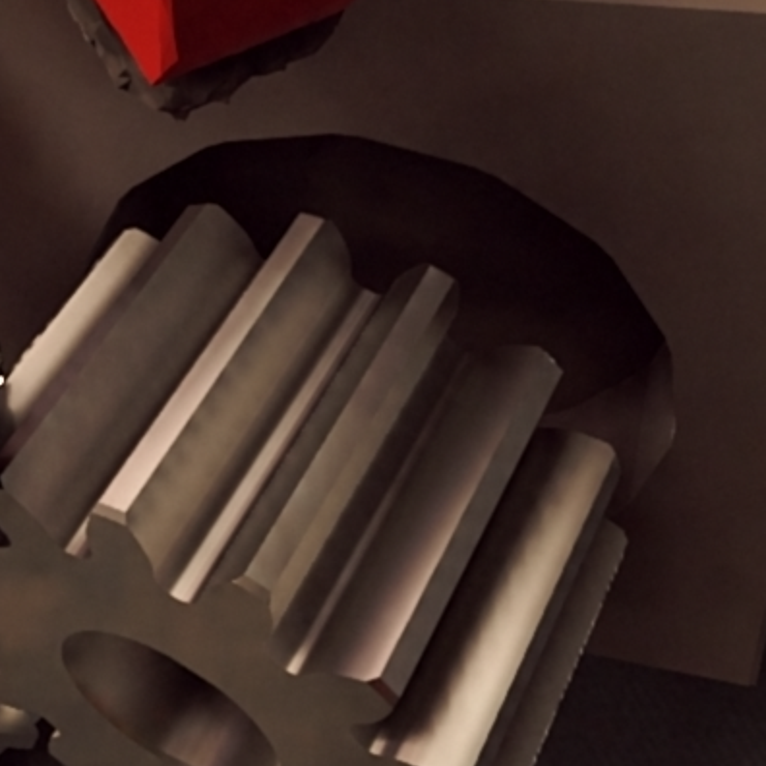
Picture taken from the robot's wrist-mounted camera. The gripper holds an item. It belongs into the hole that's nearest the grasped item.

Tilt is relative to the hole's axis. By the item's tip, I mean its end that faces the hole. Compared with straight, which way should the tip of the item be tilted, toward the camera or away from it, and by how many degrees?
Away from the camera, 5°
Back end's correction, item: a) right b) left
a
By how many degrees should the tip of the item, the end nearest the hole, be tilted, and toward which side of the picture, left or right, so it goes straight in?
10° to the left
